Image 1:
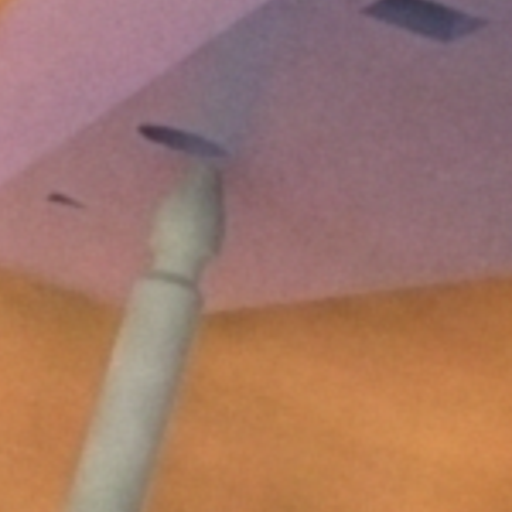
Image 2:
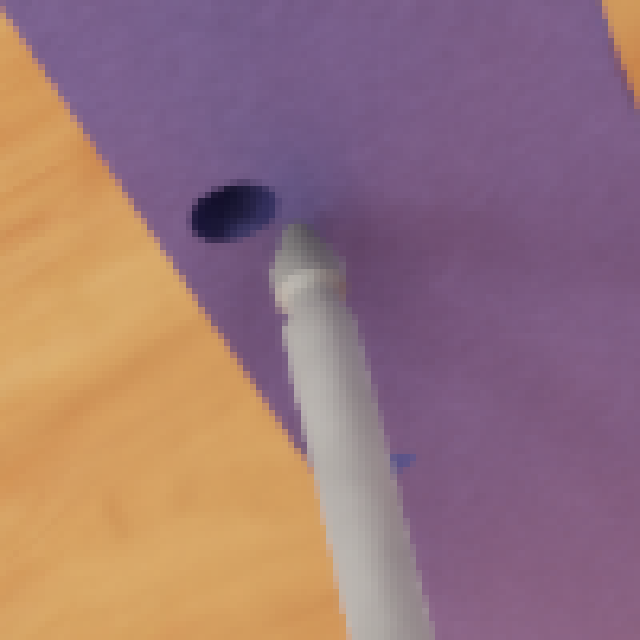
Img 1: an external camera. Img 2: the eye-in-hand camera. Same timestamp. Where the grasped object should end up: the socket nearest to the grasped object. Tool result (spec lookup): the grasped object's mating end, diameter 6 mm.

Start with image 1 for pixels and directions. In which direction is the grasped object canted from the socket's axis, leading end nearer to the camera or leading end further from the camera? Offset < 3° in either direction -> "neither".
further
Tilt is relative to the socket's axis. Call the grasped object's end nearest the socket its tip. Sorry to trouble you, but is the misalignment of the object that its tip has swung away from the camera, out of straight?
Yes
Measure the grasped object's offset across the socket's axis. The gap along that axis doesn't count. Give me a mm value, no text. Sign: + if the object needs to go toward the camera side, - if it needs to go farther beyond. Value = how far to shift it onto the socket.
5.9
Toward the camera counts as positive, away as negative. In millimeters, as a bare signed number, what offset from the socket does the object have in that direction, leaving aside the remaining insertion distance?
-5.9
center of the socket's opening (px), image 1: (182, 141)
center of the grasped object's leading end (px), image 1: (207, 166)
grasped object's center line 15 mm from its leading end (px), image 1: (158, 331)
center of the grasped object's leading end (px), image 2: (296, 229)
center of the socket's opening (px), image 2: (233, 212)
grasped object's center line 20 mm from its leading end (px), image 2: (337, 405)
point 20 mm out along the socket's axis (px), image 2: (287, 406)
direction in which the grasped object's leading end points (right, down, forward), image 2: [-0.11, -0.72, 0.68]
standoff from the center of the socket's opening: 0.2 mm
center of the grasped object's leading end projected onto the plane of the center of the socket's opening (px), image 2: (296, 227)
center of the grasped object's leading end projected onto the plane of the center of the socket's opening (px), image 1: (208, 164)
